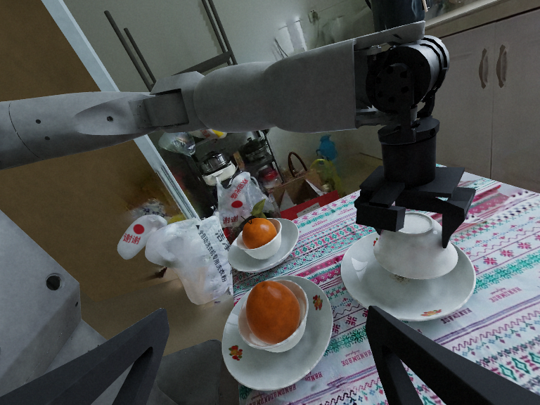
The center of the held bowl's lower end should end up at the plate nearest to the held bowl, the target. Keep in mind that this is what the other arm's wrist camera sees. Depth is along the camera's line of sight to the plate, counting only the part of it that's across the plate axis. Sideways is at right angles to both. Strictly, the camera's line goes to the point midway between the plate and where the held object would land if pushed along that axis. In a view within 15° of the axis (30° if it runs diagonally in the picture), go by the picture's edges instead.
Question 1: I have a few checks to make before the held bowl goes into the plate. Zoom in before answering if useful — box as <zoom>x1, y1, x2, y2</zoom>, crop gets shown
<zoom>220, 85, 540, 405</zoom>
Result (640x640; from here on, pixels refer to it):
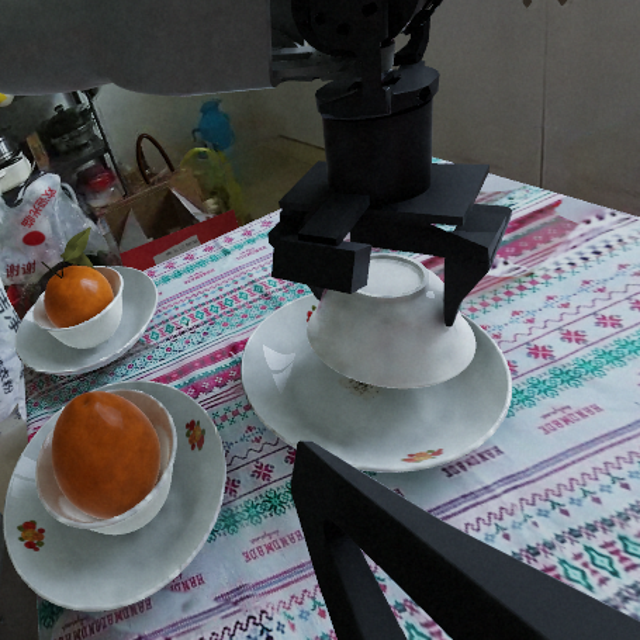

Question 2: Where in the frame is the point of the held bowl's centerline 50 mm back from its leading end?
(383, 281)

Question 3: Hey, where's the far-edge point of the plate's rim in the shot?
(349, 288)

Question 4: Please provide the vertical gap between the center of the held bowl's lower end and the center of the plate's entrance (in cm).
0.60 cm

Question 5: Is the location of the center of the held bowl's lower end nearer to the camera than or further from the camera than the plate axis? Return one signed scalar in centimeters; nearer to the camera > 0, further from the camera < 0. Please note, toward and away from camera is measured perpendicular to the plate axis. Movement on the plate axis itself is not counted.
-2.18

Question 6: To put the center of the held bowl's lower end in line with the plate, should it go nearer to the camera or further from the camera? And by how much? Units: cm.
Nearer, 2.18 cm

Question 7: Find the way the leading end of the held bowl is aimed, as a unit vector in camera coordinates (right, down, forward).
[0.29, 0.85, 0.44]

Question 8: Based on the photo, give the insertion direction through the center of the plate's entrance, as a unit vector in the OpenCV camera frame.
[0.36, 0.82, 0.44]

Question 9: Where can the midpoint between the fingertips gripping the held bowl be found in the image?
(381, 307)

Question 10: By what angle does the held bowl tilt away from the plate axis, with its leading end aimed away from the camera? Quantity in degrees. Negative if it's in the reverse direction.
-2

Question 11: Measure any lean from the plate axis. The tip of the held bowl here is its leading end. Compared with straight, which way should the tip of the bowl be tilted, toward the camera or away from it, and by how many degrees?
Away from the camera, 2°

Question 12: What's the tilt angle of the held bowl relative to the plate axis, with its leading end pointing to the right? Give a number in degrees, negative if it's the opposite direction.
-4

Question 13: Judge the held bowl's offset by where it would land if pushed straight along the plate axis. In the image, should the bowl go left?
Yes

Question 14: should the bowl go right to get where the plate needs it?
no

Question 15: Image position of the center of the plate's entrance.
(357, 360)

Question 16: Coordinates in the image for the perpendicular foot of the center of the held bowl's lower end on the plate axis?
(357, 355)

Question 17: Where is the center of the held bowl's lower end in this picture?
(384, 333)

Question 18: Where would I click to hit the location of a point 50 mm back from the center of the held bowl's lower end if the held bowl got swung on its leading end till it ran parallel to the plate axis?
(377, 283)

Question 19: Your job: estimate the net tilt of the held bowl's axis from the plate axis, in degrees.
5°

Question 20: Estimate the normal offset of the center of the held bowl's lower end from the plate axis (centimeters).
3.01 cm
